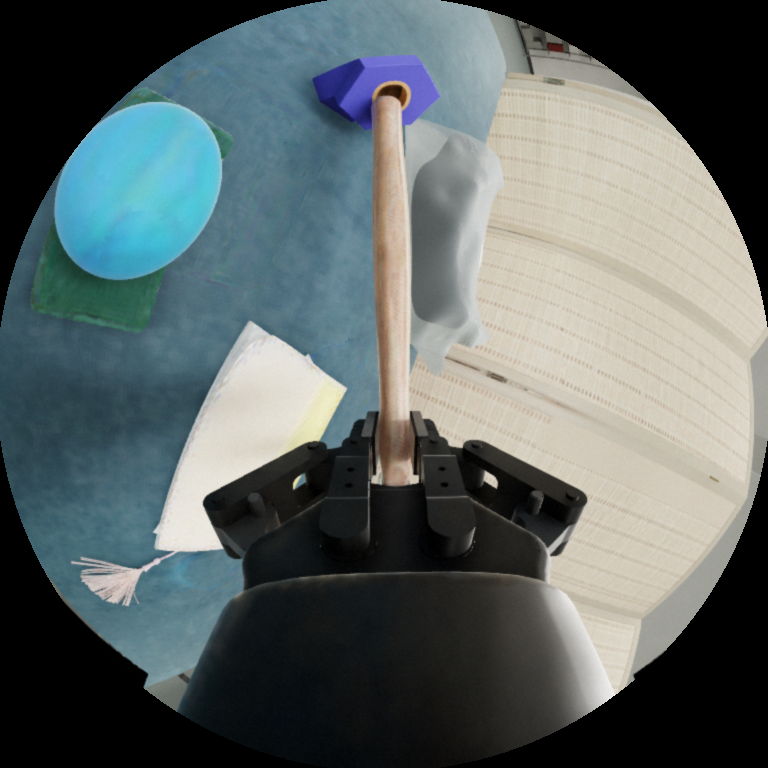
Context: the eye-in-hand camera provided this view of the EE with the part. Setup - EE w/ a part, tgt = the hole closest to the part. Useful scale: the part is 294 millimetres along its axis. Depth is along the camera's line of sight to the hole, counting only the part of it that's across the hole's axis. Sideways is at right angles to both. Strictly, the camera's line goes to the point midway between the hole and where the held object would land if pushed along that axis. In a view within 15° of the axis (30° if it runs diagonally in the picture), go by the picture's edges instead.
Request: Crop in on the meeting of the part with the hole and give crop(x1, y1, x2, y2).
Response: crop(340, 60, 490, 210)
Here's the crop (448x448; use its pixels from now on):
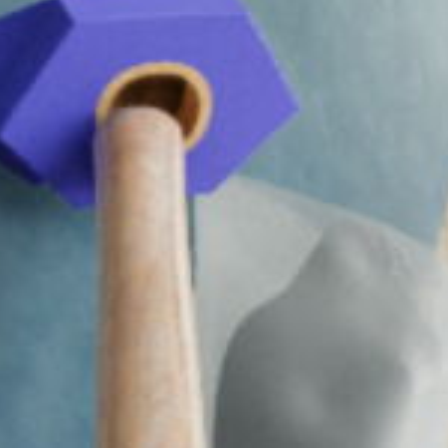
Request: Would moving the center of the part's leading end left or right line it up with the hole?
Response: Right
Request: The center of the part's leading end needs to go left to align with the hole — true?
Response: No
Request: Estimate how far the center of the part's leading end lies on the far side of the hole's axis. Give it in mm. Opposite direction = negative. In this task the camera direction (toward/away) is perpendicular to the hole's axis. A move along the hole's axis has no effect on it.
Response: 4.9
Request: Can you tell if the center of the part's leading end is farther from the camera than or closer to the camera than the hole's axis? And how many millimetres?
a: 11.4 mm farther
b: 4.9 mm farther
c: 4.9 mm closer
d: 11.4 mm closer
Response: b
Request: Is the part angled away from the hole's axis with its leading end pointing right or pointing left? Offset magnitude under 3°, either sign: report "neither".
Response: Right
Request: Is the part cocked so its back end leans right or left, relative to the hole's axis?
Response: Left
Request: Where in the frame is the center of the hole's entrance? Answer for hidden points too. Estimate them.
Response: (153, 115)
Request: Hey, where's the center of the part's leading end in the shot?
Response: (138, 141)
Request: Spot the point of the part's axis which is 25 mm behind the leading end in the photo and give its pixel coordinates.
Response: (140, 200)
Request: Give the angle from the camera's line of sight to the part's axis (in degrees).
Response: 39
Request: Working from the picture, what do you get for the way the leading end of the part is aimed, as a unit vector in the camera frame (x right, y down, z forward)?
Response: [-0.02, -0.99, -0.14]
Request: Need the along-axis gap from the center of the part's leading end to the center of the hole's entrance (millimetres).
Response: 2.3
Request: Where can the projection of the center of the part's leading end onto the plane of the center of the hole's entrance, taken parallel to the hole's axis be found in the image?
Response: (135, 136)
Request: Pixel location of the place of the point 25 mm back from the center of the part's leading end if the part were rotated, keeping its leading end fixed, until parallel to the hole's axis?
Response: (167, 197)
